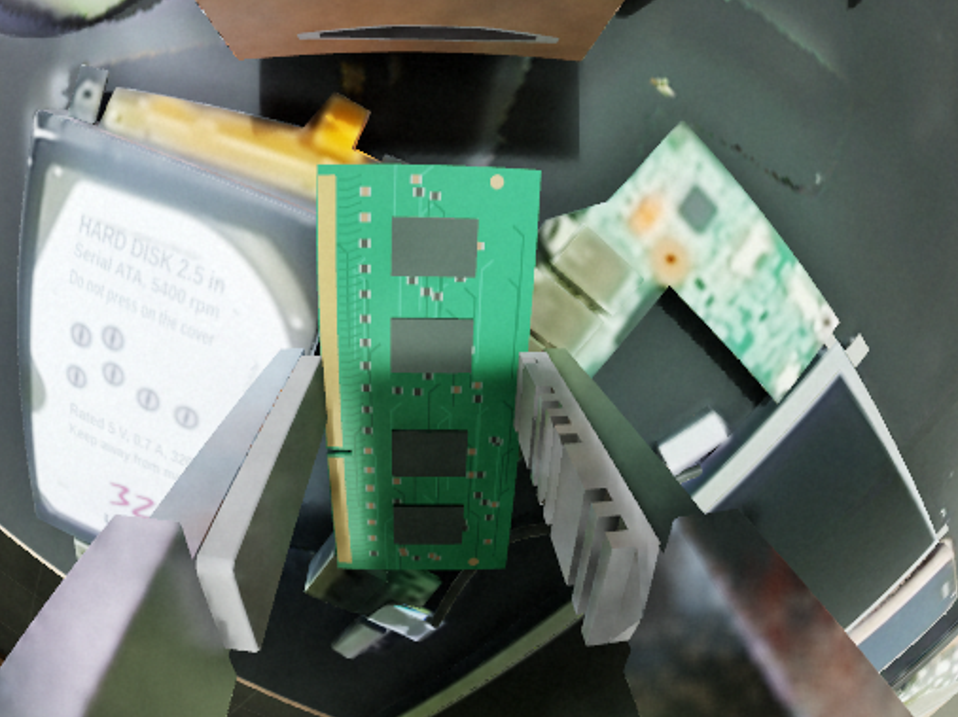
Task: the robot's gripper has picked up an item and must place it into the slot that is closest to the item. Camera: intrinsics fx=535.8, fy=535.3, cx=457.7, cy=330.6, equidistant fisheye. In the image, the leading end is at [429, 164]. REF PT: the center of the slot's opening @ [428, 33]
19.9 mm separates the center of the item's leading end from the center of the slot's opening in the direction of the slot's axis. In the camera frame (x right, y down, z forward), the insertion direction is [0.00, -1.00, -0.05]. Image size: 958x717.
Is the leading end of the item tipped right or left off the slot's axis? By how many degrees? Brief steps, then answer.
Leading end at [429, 164]
50 mm back along its center line: [422, 489]
If it were straight, that would be at [430, 531]
The difference has a component of 7.5 px left
At about 6.65 px/mm, that's 7.5 / 6.65 = 1.1 mm
Its rear end leans asin(1.1 / 50) = 1° that way, so its leading end points right
Answer: right, 1 degree

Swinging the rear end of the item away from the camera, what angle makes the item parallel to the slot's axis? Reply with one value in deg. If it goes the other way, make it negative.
-15
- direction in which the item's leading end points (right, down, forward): [0.04, -0.95, -0.30]
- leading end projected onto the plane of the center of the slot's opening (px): [431, 34]
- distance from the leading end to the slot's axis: 0.6 mm
